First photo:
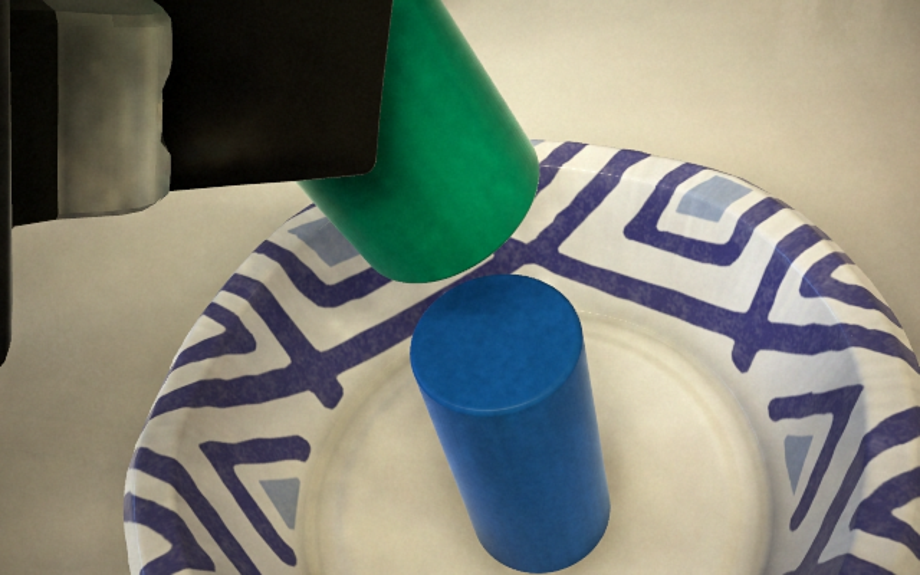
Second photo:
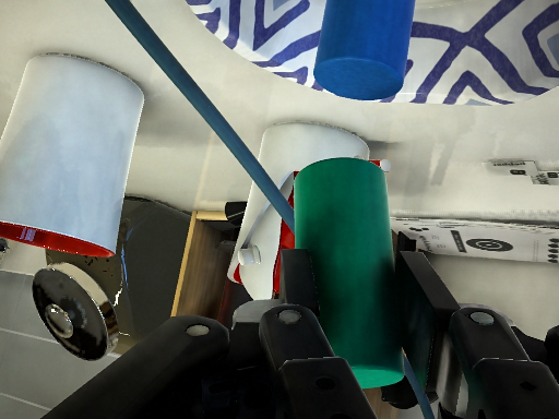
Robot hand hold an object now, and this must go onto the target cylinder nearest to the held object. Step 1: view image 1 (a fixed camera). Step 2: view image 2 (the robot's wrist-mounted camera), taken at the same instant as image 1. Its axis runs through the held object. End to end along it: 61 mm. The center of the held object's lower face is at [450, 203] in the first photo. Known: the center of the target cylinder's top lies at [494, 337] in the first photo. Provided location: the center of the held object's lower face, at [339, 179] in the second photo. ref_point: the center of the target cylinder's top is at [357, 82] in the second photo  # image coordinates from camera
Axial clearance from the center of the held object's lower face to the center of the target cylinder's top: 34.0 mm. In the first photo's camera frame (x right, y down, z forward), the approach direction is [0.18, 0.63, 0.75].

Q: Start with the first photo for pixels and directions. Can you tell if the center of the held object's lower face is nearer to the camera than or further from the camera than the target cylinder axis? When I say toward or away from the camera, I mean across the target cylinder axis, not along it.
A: nearer

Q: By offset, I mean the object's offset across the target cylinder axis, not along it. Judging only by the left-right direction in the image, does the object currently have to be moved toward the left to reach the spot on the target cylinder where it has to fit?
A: No

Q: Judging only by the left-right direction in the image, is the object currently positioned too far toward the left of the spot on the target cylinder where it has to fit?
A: Yes
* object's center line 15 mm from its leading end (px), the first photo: [396, 133]
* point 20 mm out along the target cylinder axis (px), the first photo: [473, 259]
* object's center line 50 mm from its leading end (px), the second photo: [348, 340]
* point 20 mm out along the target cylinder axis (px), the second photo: [347, 139]
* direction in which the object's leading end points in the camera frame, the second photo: [-0.01, -0.90, 0.45]
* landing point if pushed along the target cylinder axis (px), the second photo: [356, 79]
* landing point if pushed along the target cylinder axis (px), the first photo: [488, 346]

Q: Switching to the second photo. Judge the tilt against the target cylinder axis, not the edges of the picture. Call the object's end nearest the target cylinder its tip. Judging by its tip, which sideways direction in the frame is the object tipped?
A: Left

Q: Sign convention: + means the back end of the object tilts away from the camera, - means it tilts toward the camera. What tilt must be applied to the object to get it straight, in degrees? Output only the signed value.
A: +12.9

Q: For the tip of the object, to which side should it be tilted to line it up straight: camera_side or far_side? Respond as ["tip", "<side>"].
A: ["tip", "camera_side"]
